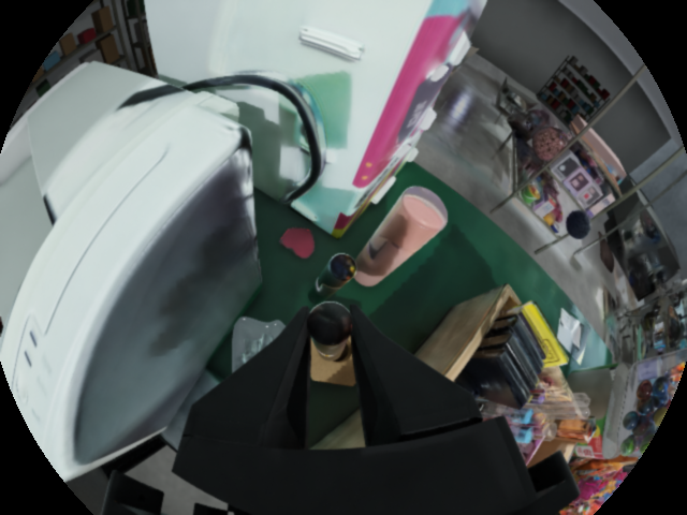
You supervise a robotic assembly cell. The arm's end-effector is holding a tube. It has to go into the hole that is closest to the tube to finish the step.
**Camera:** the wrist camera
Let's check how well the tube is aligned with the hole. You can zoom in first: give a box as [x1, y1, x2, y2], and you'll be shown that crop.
[270, 310, 380, 420]
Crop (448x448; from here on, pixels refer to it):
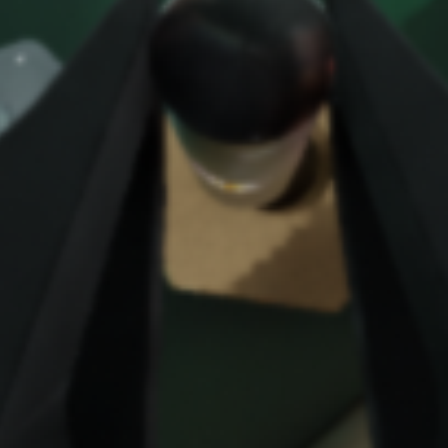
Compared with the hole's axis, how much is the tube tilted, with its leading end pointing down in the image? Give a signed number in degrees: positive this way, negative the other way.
5.9
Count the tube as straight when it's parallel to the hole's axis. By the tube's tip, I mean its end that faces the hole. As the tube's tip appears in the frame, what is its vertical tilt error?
Tip tilted down
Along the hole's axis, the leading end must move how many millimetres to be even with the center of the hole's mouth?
Hard to tell from nearly end-on: roughly 16 to 40 mm. A look from the side would settle it.
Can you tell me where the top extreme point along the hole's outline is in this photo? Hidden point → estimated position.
(282, 107)
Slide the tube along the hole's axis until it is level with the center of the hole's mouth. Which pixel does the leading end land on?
(228, 161)
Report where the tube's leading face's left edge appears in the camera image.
(192, 160)
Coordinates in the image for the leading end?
(243, 160)
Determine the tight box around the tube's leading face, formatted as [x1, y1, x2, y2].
[193, 111, 294, 209]
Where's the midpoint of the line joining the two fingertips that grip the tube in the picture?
(241, 20)
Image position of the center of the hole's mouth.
(282, 161)
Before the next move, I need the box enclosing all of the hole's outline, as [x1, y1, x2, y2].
[227, 107, 335, 215]
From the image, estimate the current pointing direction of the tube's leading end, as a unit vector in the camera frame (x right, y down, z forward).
[-0.05, 0.47, 0.88]
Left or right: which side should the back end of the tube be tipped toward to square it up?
Right
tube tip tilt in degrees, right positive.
8.9
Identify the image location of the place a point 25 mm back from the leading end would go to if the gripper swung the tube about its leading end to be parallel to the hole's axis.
(266, 158)
